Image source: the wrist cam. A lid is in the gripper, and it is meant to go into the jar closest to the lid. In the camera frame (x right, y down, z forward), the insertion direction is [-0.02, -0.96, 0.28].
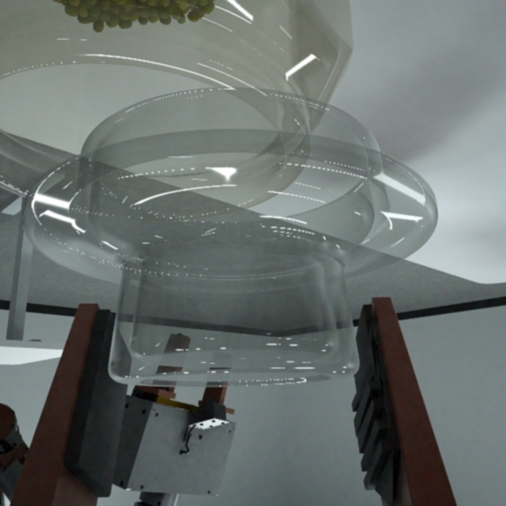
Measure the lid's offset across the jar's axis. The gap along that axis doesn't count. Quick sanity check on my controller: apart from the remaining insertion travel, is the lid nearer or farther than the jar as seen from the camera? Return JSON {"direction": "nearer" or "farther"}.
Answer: {"direction": "nearer"}

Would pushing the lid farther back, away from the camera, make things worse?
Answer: No

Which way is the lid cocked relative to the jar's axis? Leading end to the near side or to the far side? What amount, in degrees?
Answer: Far side, 1 deg
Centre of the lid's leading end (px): (232, 172)
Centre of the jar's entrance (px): (134, 162)
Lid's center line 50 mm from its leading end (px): (235, 362)
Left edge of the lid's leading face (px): (82, 166)
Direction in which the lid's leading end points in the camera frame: [-0.02, -0.95, 0.30]
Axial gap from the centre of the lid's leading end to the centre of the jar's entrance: 4.8 mm
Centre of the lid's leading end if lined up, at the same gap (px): (133, 178)
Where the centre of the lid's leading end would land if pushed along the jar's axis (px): (232, 156)
